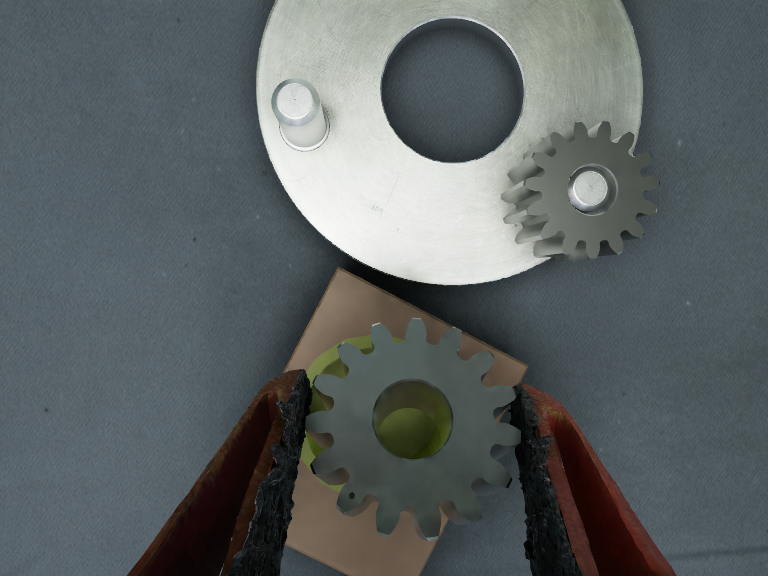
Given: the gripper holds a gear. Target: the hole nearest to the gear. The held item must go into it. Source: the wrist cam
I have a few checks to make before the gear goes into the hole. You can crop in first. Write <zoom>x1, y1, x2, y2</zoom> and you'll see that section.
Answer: <zoom>230, 246, 560, 576</zoom>
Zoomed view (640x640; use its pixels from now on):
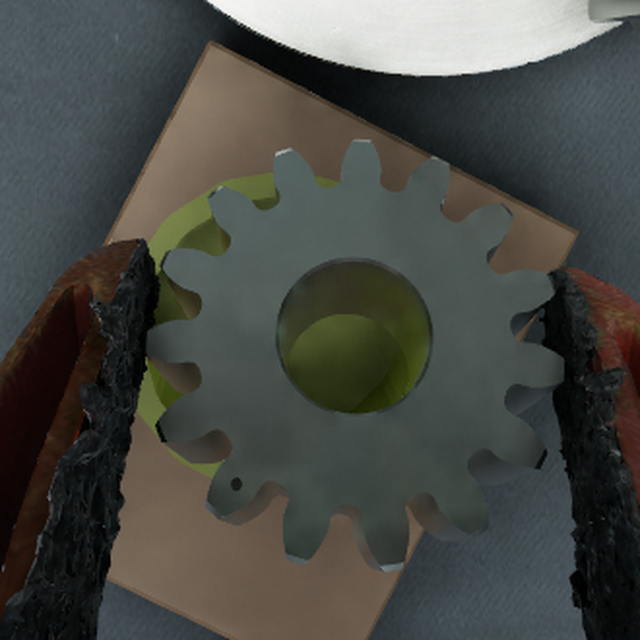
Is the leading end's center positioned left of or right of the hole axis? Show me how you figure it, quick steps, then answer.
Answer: Leading end at (346, 375), hole at (282, 333)
Gap along the axis ≈ 40.9 mm
Pushed straight in, it lands at (322, 294)
Its miss has a component of 47.2 px right
Scale that way ≈ 6.05 px/mm
Offset = 47.2 / 6.05 = 7.8 mm
=> right
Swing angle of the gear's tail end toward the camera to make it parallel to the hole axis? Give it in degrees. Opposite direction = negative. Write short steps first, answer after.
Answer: Leading end at (346, 375)
20 mm back along its center line: (352, 344)
If it were straight, that would be at (366, 440)
The difference has a component of 88.6 px toward the camera
At about 9.58 px/mm, that's 88.6 / 9.58 = 9.2 mm
Its tail end leans asin(9.2 / 20) = 27° that way, so its leading end points away from the camera
=> -27
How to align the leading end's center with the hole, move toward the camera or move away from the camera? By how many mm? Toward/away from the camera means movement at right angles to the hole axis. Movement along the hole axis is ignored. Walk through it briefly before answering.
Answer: Leading end at (346, 375), hole at (282, 333)
Gap along the axis ≈ 40.9 mm
Pushed straight in, it lands at (322, 294)
Its miss has a component of 29.4 px toward the camera
Scale that way ≈ 6.0 px/mm
Offset = 29.4 / 6.0 = 4.9 mm
=> 4.9 mm away
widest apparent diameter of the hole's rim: 276 px
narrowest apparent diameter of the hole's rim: 270 px
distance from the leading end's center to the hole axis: 9.2 mm
